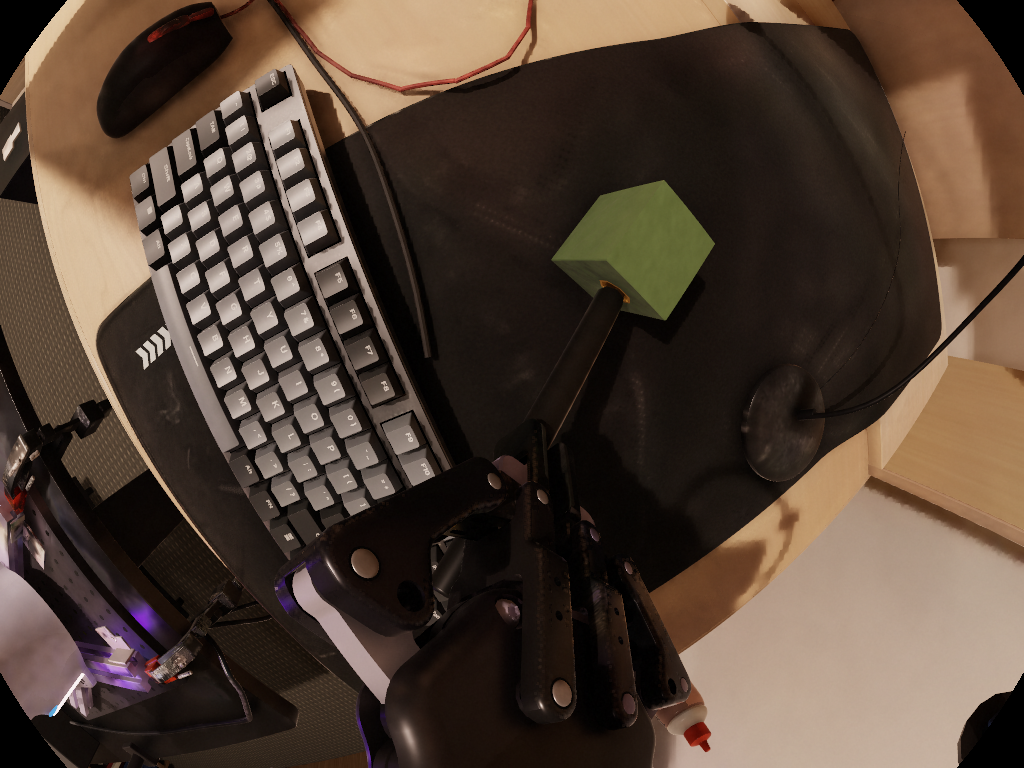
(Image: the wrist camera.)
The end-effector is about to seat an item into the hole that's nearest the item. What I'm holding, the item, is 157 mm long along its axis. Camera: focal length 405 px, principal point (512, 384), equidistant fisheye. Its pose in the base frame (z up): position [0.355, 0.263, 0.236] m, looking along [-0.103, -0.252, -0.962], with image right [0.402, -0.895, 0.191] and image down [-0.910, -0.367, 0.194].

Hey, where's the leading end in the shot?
(611, 295)
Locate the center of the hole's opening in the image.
(615, 291)
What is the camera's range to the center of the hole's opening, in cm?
21.3 cm
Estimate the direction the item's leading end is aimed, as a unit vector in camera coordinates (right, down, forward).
[0.48, -0.78, 0.39]
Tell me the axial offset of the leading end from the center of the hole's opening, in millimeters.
3.7 mm
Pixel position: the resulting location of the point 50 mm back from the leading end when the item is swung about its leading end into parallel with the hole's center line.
(554, 375)
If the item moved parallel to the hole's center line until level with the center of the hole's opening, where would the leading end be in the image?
(615, 290)
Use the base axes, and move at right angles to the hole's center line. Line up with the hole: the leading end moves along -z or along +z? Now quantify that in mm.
-z, 2.8 mm
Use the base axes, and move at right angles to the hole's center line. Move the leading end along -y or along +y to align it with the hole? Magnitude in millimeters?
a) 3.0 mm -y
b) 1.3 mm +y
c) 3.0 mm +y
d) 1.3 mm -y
d
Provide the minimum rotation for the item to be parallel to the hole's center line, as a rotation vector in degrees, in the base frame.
[-6, -25, 3]
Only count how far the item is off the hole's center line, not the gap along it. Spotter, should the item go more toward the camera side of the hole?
No
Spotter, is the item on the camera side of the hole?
Yes
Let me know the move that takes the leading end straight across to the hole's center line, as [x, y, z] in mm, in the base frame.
[-0.3, -1.3, -2.8]
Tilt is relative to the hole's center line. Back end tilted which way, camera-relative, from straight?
Toward the camera.
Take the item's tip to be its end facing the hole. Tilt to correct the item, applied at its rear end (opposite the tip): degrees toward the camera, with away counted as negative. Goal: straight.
-26°
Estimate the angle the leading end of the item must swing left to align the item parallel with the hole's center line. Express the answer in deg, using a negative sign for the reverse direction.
-6
